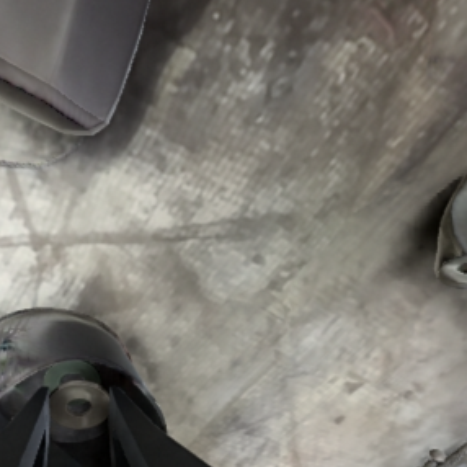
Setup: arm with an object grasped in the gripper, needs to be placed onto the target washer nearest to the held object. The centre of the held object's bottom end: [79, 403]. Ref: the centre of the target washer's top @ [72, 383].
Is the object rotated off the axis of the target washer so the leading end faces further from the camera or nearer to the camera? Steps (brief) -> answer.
Leading end at [79, 403]
10 mm back along its center line: [79, 426]
If it were straight, that would be at [79, 424]
The difference has a component of 2.0 px further from the camera
At about 2.18 px/mm, that's 2.0 / 2.18 = 0.9 mm
Its tail end leans asin(0.9 / 10) = 5° that way, so its leading end points nearer to the camera
Answer: Nearer

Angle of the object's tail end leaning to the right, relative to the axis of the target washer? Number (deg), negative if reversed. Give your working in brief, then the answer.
Leading end at [79, 403]
10 mm back along its center line: [79, 426]
If it were straight, that would be at [79, 424]
The difference has a component of 0.5 px to the left
At about 2.93 px/mm, that's 0.5 / 2.93 = 0.2 mm
Its tail end leans asin(0.2 / 10) = 1° that way, so its leading end points to the right
Answer: -1

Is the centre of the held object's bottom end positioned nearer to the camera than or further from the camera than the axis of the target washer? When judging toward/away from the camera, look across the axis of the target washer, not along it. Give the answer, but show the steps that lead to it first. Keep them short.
Leading end at [79, 403], target washer at [72, 383]
Gap along the axis ≈ 23.5 mm
Pushed straight on, it lands at [77, 365]
Its miss has a component of 17.5 px nearer to the camera
Scale that way ≈ 1.82 px/mm
Offset = 17.5 / 1.82 = 9.6 mm
Answer: Nearer

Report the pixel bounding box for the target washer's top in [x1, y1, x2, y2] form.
[43, 359, 102, 406]

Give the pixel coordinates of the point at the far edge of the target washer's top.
[73, 406]

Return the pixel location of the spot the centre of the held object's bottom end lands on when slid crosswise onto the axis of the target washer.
[73, 423]
